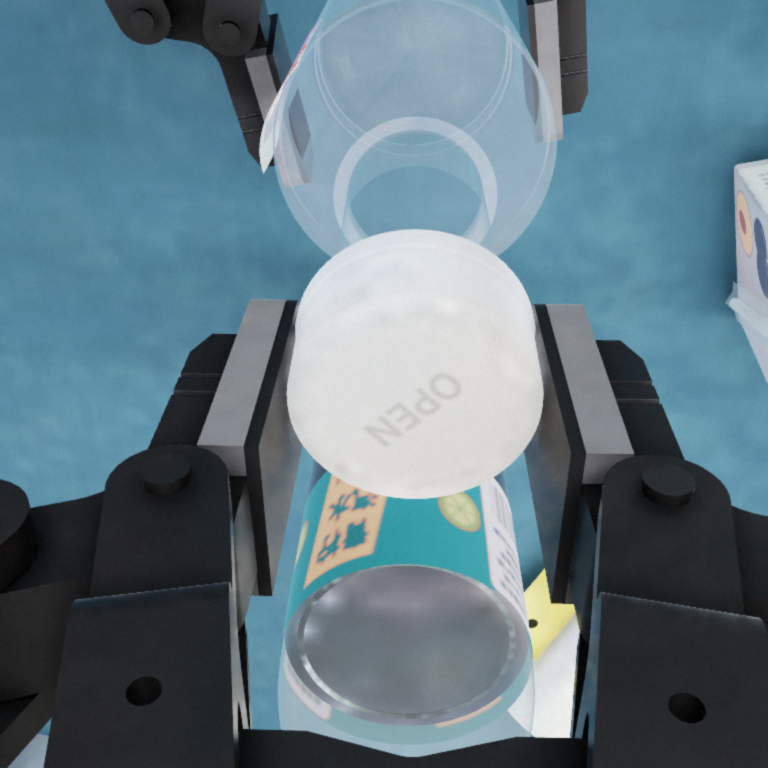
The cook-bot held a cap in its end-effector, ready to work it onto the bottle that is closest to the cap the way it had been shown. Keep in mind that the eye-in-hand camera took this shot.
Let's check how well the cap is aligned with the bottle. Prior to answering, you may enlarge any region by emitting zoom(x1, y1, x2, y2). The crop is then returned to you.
zoom(170, 40, 620, 490)
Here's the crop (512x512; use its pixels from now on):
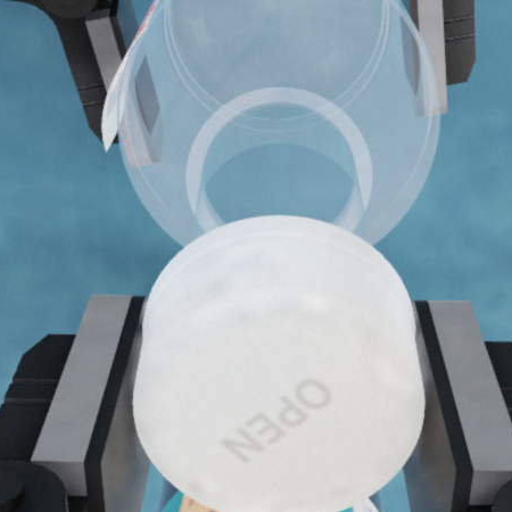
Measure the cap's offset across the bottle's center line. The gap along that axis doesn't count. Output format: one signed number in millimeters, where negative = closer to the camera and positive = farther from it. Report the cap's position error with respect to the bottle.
3
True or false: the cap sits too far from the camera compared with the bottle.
True
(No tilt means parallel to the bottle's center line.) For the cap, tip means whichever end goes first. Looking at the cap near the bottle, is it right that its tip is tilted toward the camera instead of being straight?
Yes
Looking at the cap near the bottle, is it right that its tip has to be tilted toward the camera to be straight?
No
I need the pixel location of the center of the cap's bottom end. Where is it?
(278, 335)
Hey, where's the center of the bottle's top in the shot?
(278, 183)
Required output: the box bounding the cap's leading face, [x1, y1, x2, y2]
[143, 214, 413, 439]
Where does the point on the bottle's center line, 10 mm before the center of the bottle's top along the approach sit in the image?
(278, 205)
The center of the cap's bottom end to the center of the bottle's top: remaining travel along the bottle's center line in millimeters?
48 mm
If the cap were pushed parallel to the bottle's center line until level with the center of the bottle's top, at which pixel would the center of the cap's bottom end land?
(278, 199)
